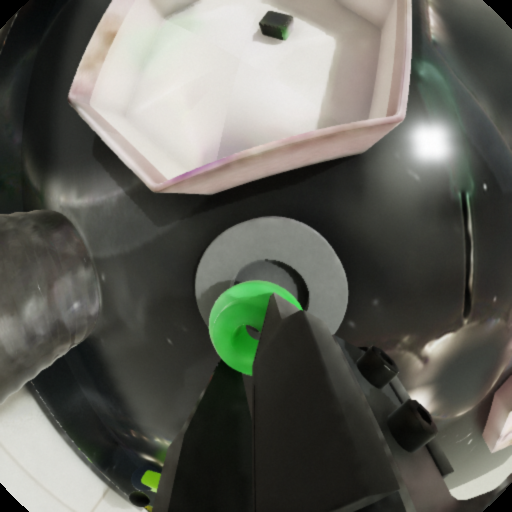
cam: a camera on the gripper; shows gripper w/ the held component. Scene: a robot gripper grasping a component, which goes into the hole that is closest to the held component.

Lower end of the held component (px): [259, 327]
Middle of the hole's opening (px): [268, 299]
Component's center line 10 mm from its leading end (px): [249, 338]
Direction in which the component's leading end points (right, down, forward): [0.30, -0.05, 0.95]
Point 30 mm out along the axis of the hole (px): [254, 336]
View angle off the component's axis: 26°
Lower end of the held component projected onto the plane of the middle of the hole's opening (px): [269, 301]
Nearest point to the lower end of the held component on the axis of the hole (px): [258, 325]
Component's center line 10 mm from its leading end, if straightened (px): [253, 343]

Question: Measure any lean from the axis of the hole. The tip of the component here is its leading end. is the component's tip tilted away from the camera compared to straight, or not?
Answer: yes

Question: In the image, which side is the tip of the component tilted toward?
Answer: Right

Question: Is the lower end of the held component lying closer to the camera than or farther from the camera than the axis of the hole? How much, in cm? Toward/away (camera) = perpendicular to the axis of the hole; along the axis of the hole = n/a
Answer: 0.06 cm farther

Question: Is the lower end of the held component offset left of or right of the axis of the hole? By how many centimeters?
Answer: 0.06 cm right
